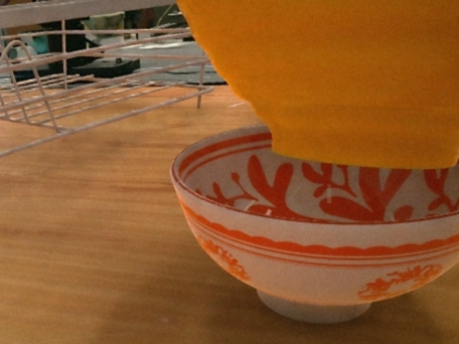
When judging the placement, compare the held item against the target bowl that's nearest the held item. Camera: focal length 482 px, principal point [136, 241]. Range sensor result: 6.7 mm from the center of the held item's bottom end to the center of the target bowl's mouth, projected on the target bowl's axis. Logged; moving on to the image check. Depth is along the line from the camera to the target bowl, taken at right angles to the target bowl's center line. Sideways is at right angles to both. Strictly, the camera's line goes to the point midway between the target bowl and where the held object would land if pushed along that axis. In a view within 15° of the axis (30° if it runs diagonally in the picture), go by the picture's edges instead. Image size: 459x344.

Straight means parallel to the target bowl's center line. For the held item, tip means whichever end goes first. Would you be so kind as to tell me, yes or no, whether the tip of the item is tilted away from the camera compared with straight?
No
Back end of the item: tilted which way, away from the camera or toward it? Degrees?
Away from the camera, 12°
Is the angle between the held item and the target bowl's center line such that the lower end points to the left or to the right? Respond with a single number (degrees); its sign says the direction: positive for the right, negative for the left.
-3
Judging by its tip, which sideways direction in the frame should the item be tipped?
Right
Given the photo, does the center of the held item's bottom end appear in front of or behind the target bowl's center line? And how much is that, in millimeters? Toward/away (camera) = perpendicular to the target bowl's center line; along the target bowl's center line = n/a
In front, 15.8 mm
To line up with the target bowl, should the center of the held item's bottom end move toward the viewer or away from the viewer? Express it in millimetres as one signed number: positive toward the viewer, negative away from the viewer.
-15.8
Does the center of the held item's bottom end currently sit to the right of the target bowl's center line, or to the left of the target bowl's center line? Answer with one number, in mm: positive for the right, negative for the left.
10.8
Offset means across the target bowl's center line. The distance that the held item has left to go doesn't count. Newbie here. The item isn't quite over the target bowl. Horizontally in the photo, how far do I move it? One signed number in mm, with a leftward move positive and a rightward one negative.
+10.8 mm
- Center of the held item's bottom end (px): [357, 155]
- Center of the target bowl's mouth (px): [324, 158]
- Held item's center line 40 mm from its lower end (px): [380, 25]
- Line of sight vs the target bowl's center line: 72 degrees
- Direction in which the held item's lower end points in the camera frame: [-0.04, 0.95, 0.30]
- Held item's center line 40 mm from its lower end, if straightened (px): [374, 24]
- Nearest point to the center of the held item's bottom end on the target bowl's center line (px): [326, 141]
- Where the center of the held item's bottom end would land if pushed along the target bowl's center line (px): [355, 174]
